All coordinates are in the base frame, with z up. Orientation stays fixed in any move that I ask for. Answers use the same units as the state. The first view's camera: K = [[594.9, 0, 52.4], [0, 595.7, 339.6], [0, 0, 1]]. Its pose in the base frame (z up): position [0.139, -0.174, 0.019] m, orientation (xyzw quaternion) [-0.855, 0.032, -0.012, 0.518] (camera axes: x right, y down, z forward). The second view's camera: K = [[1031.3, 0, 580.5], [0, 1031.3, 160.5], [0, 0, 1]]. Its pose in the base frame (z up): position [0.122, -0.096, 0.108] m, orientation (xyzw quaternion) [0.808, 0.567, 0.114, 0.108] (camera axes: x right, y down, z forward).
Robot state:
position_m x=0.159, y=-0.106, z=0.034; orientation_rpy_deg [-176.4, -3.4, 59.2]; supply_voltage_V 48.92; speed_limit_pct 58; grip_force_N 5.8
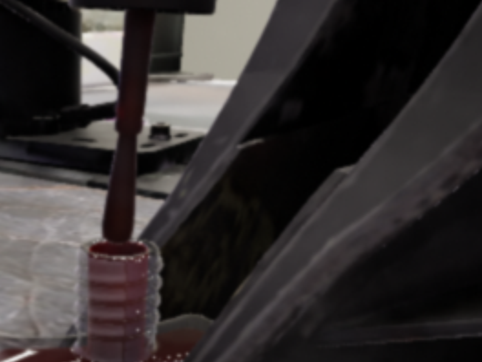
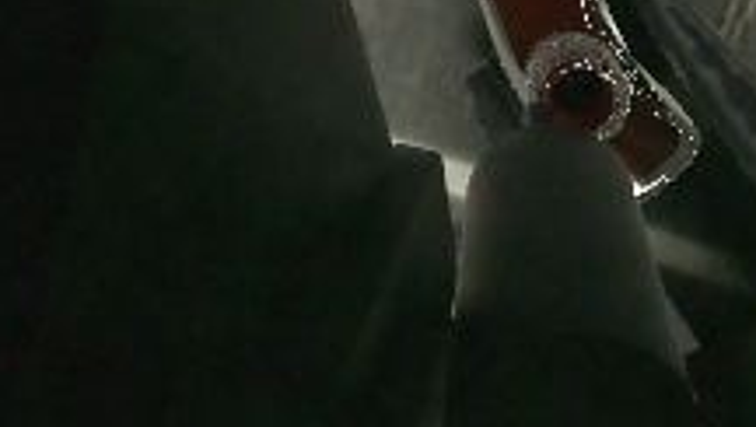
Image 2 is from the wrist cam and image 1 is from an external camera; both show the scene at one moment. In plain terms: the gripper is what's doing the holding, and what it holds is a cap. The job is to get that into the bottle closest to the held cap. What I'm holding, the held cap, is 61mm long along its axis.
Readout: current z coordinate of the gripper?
0.034
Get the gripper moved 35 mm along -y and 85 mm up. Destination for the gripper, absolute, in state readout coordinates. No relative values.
x=0.159, y=-0.141, z=0.119
